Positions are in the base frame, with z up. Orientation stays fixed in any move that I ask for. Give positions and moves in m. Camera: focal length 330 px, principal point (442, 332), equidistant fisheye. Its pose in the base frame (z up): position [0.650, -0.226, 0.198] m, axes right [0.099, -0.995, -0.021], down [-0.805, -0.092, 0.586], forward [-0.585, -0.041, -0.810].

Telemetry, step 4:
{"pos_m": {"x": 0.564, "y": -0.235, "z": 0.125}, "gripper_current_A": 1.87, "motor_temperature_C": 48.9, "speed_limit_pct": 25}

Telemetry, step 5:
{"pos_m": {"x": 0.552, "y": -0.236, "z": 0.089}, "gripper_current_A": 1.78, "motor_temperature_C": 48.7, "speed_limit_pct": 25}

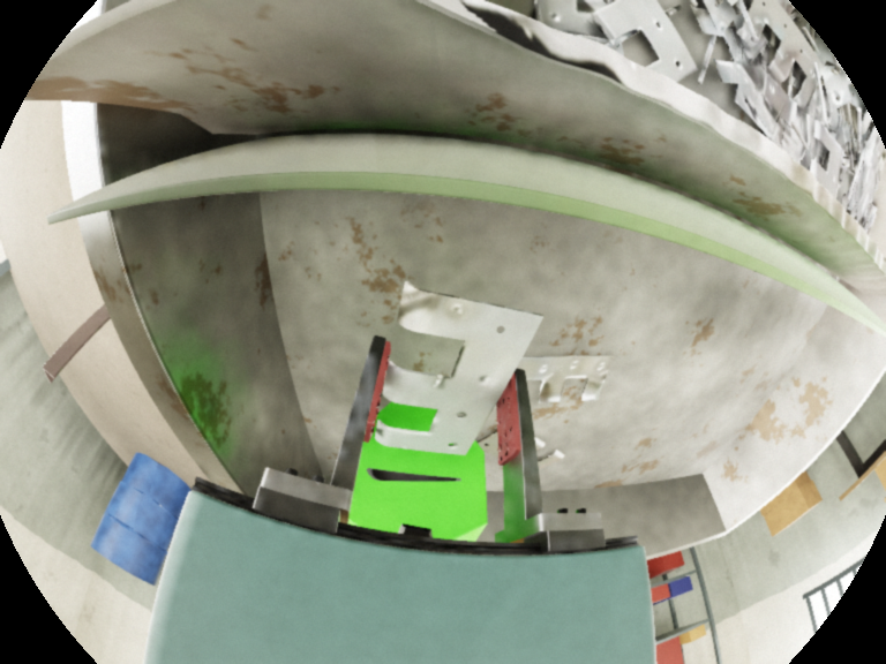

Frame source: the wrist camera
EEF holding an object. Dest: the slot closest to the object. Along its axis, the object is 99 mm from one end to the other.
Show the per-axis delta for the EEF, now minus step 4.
{"x": -0.012, "y": -0.001, "z": -0.036}

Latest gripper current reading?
1.78 A

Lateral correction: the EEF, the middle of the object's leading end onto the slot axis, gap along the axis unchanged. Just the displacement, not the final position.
{"x": 0.000, "y": 0.002, "z": 0.002}

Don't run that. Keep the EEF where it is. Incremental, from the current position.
{"x": 0.000, "y": 0.000, "z": 0.000}
